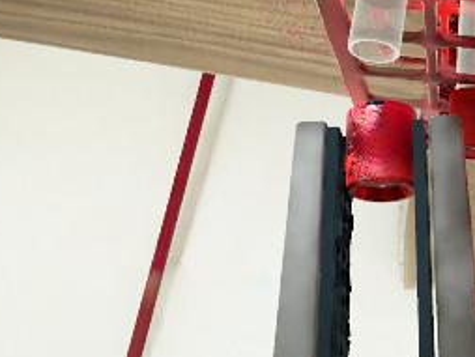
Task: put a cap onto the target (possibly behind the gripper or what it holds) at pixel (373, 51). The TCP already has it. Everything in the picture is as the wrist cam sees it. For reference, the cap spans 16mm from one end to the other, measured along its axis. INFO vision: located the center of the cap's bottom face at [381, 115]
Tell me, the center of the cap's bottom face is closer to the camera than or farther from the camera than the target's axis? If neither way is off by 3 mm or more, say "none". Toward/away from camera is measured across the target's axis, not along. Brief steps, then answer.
Leading end at [381, 115], target at [373, 51]
Gap along the axis ≈ 13.9 mm
Pushed straight on, it lands at [390, 54]
Its miss has a component of 0.2 px farther from the camera
Scale that way ≈ 2.08 px/mm
Offset = 0.2 / 2.08 = 0.1 mm
=> none

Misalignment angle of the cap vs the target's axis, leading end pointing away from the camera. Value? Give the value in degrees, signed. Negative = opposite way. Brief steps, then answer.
Leading end at [381, 115]
10 mm back along its center line: [381, 161]
If it were straight, that would be at [374, 162]
The difference has a component of 1.3 px closer to the camera
At about 1.43 px/mm, that's 1.3 / 1.43 = 0.9 mm
Its tail end leans asin(0.9 / 10) = 5° that way, so its leading end points farther from the camera
=> 5

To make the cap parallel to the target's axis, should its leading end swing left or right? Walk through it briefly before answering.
Leading end at [381, 115]
10 mm back along its center line: [381, 161]
If it were straight, that would be at [374, 162]
The difference has a component of 6.9 px right
At about 5.09 px/mm, that's 6.9 / 5.09 = 1.4 mm
Its tail end leans asin(1.4 / 10) = 8° that way, so its leading end points left
=> right

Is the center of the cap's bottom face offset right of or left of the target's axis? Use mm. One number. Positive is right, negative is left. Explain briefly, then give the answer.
Leading end at [381, 115], target at [373, 51]
Gap along the axis ≈ 13.9 mm
Pushed straight on, it lands at [390, 54]
Its miss has a component of 17.5 px right
Scale that way ≈ 4.71 px/mm
Offset = 17.5 / 4.71 = 3.7 mm
=> 3.7

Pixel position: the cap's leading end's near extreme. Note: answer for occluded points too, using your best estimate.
[384, 98]

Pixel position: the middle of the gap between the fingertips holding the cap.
[382, 141]

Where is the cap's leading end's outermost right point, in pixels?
[417, 116]

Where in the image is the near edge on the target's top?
[375, 39]

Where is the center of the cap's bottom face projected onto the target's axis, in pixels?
[363, 112]
